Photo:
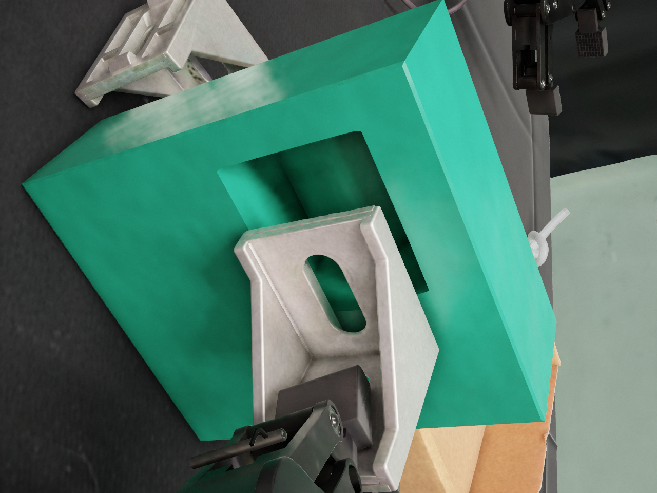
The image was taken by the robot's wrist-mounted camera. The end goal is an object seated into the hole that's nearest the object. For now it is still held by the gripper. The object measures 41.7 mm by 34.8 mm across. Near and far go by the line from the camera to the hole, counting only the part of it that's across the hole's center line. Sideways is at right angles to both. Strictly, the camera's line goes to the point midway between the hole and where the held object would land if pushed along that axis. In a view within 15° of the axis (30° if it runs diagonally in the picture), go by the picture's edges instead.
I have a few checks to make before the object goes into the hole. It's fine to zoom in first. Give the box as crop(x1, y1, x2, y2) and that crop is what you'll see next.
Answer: crop(130, 103, 520, 493)
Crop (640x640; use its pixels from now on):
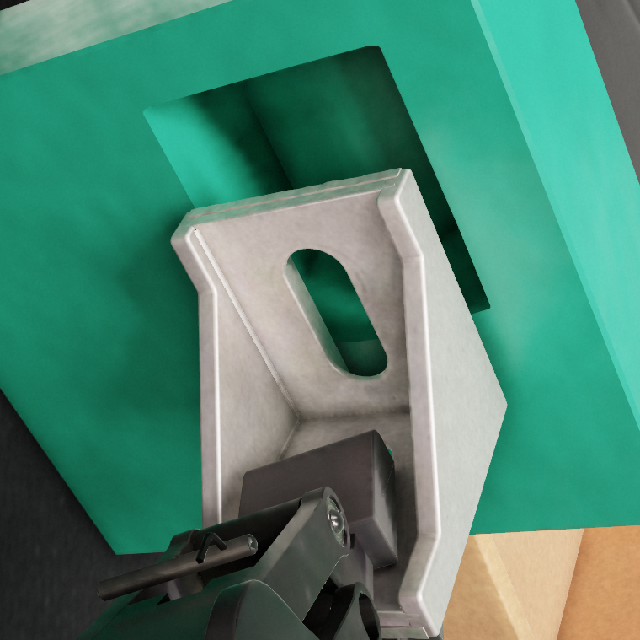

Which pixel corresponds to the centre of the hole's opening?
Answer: x=320, y=215

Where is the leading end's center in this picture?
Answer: x=356, y=301

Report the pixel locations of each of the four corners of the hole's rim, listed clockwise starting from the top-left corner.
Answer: x=140, y=109, x=377, y=42, x=499, y=320, x=275, y=353

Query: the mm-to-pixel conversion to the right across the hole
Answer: 7.4

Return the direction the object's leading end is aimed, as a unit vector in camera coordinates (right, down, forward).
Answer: [0.33, -0.57, 0.75]

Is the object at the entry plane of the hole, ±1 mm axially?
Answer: Yes

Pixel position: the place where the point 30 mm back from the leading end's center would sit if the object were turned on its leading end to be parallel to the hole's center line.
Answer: x=284, y=453

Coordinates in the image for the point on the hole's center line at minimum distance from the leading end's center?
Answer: x=319, y=218

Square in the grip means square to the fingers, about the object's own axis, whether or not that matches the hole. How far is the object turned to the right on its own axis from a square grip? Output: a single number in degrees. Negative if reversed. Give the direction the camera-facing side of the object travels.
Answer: 0

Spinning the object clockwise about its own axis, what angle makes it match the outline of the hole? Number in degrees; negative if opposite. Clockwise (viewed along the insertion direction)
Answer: 0

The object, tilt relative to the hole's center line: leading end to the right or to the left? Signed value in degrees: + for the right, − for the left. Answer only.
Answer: 1

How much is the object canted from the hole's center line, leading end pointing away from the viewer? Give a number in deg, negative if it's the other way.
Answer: -1

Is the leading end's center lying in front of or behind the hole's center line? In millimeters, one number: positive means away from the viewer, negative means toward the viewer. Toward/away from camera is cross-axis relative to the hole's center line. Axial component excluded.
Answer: 10.1

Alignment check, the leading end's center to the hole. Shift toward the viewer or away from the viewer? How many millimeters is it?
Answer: Toward, 10.1 mm

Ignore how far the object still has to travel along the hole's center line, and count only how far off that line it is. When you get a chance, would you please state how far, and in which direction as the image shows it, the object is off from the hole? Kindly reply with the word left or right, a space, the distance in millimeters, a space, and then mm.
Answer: right 9.7 mm

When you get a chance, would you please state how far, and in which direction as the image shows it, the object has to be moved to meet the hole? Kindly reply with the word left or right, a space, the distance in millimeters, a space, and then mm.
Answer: left 9.7 mm
